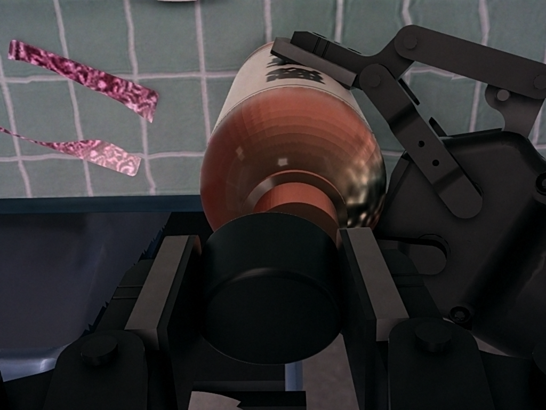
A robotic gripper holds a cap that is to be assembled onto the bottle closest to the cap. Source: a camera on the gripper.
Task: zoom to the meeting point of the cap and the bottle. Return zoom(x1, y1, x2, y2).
zoom(90, 50, 370, 330)
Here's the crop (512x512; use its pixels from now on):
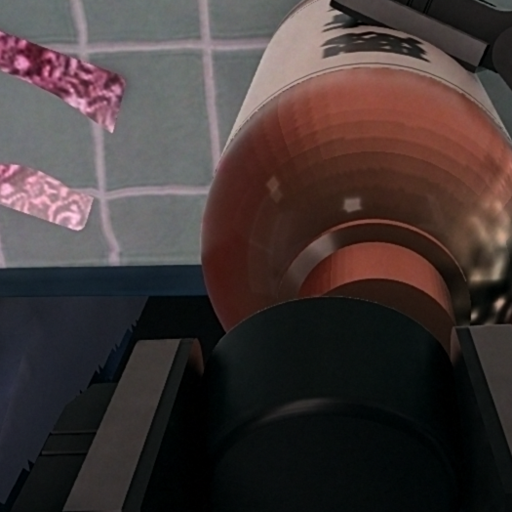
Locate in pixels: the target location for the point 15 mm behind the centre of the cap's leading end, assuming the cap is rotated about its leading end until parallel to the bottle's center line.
(325, 462)
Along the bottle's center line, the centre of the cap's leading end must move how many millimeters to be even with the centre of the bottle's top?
24.1 mm
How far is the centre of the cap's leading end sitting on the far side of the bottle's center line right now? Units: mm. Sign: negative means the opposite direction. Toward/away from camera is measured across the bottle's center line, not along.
-7.9
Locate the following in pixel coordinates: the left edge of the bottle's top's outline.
(289, 357)
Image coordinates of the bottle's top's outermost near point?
(376, 277)
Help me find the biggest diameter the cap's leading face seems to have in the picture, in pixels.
254 px
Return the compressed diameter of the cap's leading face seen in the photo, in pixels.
181 px
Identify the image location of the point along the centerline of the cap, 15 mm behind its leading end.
(329, 489)
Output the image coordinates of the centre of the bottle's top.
(375, 357)
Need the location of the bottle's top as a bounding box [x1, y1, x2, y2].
[290, 278, 461, 430]
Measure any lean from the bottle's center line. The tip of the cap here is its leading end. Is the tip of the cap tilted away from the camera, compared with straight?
No
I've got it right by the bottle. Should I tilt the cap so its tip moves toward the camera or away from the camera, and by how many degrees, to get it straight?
Tip away from the camera, 15°
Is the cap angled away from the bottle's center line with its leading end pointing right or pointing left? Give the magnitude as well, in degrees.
Left, 1°
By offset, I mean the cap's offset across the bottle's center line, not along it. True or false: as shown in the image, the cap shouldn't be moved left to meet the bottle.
True
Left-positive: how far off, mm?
6.2 mm
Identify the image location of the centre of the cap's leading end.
(329, 392)
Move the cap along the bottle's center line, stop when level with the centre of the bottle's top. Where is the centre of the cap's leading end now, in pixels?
(332, 307)
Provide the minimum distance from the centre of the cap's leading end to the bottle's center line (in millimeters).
10.1 mm
